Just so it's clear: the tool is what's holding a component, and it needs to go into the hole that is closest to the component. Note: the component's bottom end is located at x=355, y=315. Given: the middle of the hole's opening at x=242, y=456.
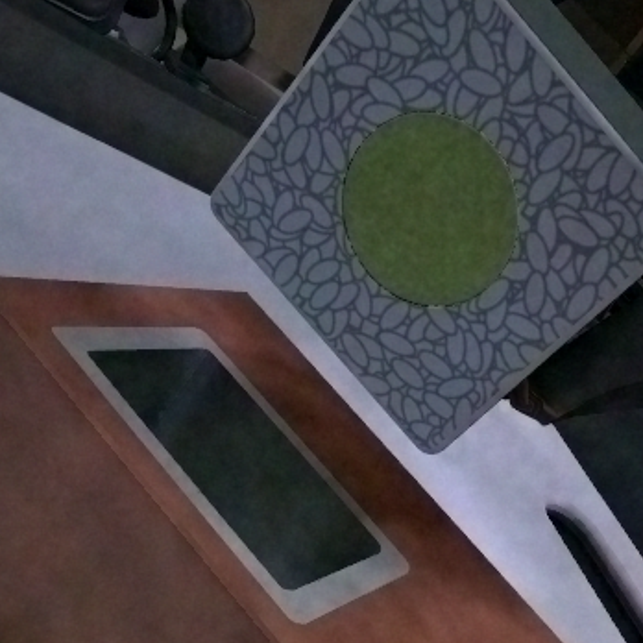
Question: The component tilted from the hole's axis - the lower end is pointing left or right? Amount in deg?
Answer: left, 5°
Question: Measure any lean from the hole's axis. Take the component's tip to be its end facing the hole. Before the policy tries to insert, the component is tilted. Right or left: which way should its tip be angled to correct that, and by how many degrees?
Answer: Right, 5 degrees
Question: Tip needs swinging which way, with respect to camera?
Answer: Toward the camera.
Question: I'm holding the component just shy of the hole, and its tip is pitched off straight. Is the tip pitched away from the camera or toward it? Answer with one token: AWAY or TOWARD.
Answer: AWAY
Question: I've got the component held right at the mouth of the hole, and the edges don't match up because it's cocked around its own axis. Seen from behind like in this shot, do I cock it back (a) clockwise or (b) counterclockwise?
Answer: a
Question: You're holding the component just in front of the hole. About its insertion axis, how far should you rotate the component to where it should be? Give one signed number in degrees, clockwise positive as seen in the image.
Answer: +13°
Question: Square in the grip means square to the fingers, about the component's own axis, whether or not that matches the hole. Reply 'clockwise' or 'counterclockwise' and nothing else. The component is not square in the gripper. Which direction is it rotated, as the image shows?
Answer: counterclockwise
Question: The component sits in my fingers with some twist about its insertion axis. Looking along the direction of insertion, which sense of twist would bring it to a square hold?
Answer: Clockwise
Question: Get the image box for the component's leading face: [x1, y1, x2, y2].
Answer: [199, 186, 485, 463]
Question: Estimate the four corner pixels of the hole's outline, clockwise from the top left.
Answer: x=82, y=350, x=208, y=347, x=386, y=550, x=285, y=593
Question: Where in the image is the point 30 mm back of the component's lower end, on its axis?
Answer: x=539, y=129
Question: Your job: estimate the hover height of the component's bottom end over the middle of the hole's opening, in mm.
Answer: 24.1 mm
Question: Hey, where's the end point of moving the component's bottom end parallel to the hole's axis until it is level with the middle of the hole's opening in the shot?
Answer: x=243, y=456
